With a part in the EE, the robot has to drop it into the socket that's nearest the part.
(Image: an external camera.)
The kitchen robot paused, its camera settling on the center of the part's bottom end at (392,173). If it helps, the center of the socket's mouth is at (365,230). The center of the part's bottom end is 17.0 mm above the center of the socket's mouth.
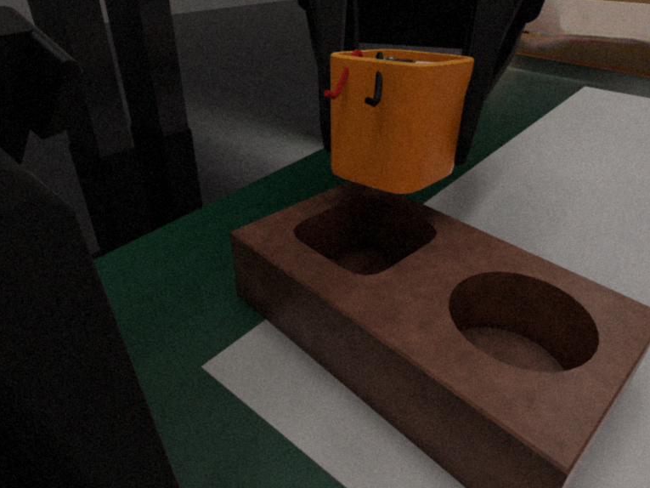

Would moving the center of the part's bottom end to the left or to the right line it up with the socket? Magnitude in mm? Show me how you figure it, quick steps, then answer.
Bottom at (392,173), socket at (365,230)
Gap along the axis ≈ 17.0 mm
Pushed straight in, it lands at (387,221)
Its miss has a component of 21.6 px to the right
Scale that way ≈ 3.13 px/mm
Offset = 21.6 / 3.13 = 6.9 mm
=> Left, 6.9 mm
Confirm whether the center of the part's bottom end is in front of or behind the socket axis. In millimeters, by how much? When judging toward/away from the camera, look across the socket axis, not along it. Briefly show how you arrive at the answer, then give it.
Bottom at (392,173), socket at (365,230)
Gap along the axis ≈ 17.0 mm
Pushed straight in, it lands at (387,221)
Its miss has a component of 11.3 px away from the viewer
Scale that way ≈ 1.65 px/mm
Offset = 11.3 / 1.65 = 6.8 mm
=> Behind, 6.8 mm
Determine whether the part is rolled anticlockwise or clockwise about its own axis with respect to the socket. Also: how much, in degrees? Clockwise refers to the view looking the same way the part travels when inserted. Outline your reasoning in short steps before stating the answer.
Across its bottom, its midline runs from (354,163) to (434,185)
Matched to the socket, that would run from (357,162) to (431,186)
So it's rolled about 7° anticlockwise
=> Anticlockwise, 7°
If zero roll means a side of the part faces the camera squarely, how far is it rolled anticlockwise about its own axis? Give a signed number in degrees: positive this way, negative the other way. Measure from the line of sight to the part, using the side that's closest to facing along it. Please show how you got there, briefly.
Across its bottom, its midline runs from (354,163) to (434,185)
Square to the camera, that would run from (345,170) to (440,177)
So it's rolled about 31° clockwise
=> -31
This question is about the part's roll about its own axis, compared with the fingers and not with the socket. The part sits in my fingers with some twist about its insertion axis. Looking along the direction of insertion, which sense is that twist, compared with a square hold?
Clockwise
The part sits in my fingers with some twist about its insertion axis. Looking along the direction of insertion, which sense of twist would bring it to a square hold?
Counterclockwise
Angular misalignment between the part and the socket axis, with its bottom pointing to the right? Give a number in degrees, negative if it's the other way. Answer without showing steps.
0
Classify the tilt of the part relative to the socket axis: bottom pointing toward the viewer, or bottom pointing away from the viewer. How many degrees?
Toward, 7°
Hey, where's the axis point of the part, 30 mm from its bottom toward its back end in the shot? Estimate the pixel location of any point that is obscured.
(402,71)
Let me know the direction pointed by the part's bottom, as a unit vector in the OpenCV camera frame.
[-0.04, 0.90, 0.43]
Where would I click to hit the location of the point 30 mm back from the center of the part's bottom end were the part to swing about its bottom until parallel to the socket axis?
(401,73)
